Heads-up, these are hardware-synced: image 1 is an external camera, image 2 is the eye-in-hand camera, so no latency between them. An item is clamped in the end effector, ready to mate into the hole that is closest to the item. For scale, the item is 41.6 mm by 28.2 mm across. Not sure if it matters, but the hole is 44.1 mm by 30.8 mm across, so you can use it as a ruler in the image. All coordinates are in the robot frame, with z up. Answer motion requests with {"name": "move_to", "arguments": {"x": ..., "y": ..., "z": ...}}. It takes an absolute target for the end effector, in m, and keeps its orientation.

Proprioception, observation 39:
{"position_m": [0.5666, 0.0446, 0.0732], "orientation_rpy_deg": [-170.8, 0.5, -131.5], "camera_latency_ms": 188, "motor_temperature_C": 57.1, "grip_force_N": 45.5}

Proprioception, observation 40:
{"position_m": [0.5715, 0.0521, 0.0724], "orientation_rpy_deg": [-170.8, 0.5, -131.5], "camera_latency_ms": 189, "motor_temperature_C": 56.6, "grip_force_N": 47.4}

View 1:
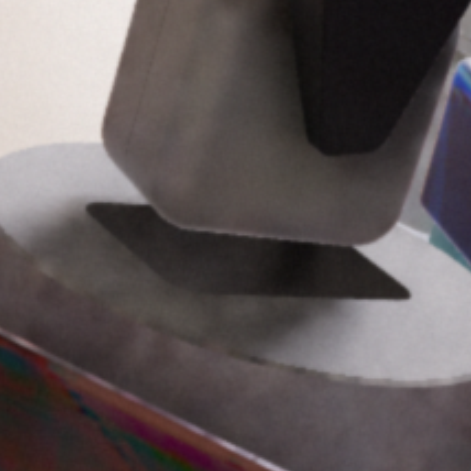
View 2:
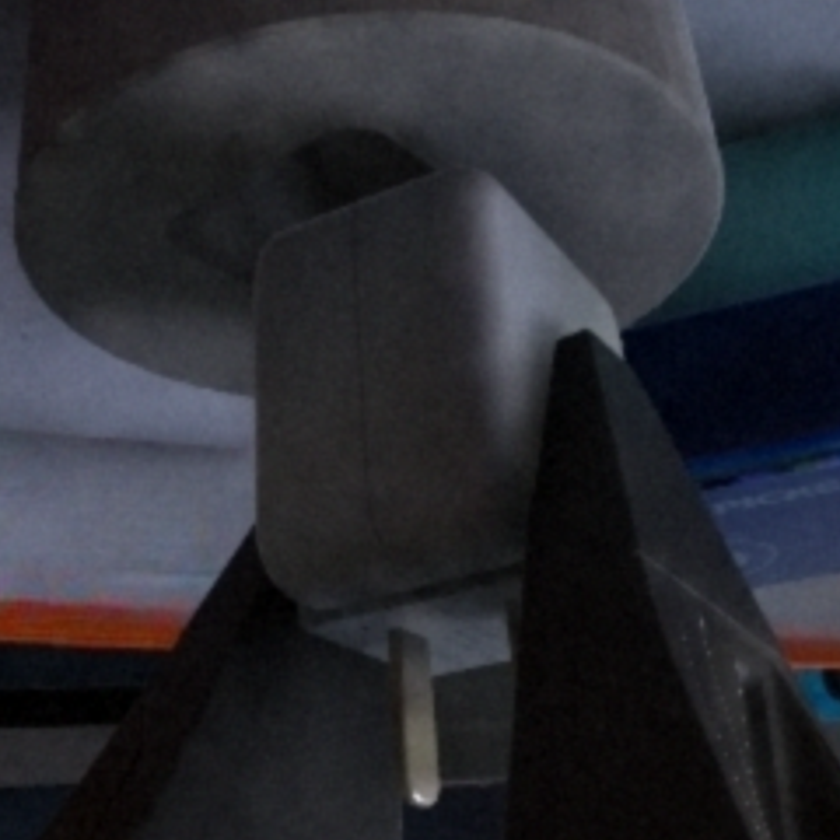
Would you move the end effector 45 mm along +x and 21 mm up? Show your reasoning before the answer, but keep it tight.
Now at [0.5715, 0.0521, 0.0724]
Move by [0.0450, 0.0000, 0.0210]
x: 0.5715 + 0.0450 = 0.6165
y: 0.0521 + 0.0000 = 0.0521
z: 0.0724 + 0.0210 = 0.0934
=> {"name": "move_to", "arguments": {"x": 0.6165, "y": 0.0521, "z": 0.0934}}
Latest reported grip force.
47.4 N
